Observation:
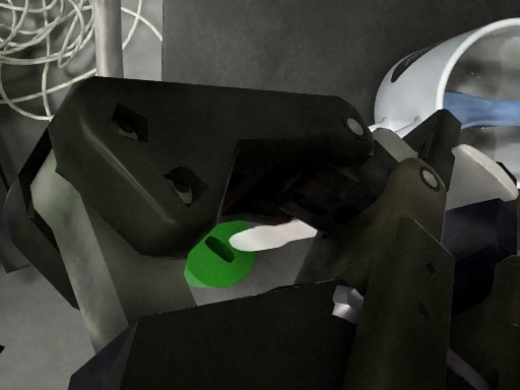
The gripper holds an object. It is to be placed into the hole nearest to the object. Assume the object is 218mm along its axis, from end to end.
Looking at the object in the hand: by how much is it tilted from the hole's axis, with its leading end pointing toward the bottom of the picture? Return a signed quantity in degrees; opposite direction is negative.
0

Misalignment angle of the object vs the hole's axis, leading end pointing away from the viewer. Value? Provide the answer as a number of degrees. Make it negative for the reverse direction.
0

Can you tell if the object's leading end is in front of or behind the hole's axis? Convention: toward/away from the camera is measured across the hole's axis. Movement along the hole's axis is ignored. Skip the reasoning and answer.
Behind

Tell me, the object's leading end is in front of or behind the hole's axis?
Behind

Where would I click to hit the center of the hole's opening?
(220, 248)

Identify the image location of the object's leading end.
(233, 245)

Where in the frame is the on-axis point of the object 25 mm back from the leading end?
(245, 241)

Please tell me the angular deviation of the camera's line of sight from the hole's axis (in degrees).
15°

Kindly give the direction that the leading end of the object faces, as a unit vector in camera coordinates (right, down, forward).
[-0.31, 0.16, 0.94]

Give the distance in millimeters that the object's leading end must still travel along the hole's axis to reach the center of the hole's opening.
Hard to tell from nearly end-on: probably 0 to 21 mm. A side view would help.

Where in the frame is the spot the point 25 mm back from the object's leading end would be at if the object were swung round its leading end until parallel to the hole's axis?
(245, 242)
